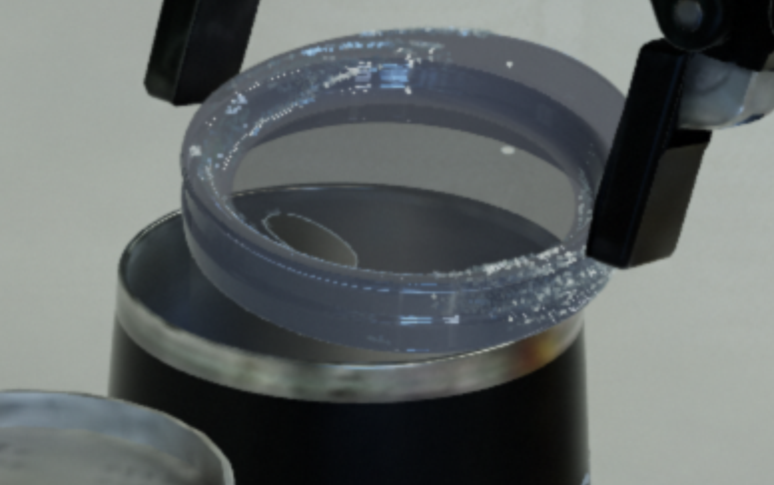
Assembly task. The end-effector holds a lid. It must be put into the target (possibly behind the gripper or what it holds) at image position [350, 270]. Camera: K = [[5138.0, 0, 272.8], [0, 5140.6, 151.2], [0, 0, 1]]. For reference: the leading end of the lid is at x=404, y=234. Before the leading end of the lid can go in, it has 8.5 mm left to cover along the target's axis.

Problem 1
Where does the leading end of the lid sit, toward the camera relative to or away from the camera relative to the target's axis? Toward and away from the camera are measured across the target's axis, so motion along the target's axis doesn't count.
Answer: toward

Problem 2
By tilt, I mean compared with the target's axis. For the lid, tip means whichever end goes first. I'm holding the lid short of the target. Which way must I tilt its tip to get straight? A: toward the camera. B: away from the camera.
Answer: A

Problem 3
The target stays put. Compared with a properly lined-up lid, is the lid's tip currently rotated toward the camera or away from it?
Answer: The tip is rotated 10° away from the camera.

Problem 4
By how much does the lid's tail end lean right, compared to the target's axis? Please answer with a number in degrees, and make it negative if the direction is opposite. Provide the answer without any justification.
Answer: 1
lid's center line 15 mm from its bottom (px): x=409, y=159
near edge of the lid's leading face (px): x=400, y=359
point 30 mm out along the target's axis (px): x=355, y=106
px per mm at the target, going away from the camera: 2.3
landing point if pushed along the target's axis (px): x=402, y=281
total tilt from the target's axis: 10 degrees
